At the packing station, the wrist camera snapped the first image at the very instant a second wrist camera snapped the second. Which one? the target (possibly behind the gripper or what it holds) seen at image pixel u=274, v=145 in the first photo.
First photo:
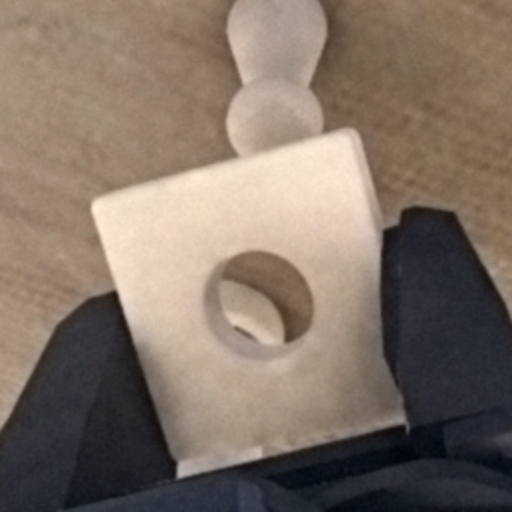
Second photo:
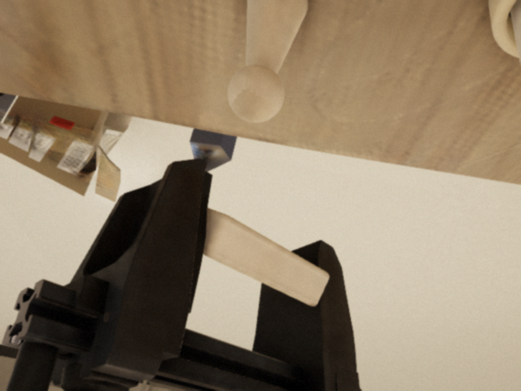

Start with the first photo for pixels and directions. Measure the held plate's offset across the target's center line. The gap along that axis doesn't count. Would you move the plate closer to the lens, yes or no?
Yes
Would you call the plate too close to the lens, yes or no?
No
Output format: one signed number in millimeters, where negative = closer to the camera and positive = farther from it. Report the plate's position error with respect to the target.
3.4
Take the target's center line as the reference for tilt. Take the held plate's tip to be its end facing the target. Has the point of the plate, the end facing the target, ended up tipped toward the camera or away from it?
Away from it
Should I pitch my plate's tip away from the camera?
No.
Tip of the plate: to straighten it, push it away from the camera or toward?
Toward
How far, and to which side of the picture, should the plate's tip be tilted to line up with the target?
12.7° to the left
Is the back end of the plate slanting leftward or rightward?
It slants leftward.
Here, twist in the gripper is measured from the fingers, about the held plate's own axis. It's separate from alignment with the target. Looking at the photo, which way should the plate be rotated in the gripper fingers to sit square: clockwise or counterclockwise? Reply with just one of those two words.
counterclockwise
